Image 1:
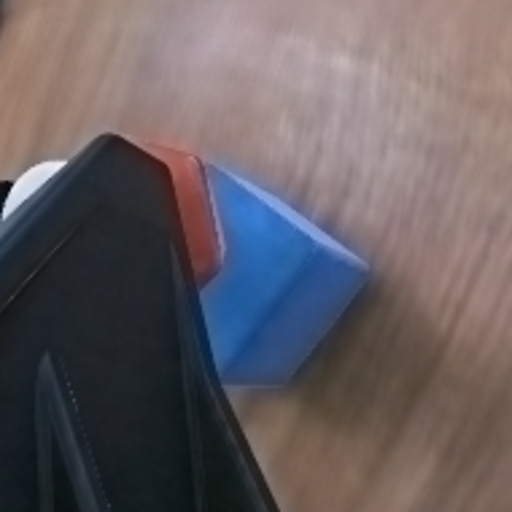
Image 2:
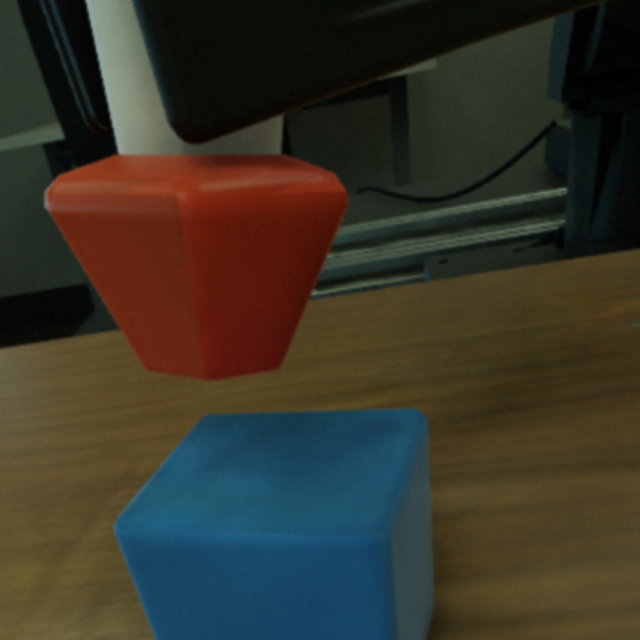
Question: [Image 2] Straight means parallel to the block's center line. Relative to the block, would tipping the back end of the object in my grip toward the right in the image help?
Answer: No

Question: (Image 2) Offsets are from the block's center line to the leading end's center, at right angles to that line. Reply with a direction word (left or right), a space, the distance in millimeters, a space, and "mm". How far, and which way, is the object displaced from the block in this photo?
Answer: left 4.2 mm

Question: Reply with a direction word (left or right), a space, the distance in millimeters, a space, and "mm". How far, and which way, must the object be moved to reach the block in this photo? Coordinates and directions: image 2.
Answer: right 4.2 mm

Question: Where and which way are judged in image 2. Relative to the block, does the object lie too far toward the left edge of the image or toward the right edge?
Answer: It lies too far toward the left edge.

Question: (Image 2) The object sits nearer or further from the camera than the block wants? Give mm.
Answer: Further, 1.7 mm.

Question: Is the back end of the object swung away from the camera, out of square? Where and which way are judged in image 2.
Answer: Yes

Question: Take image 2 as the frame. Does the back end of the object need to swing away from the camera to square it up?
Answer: No
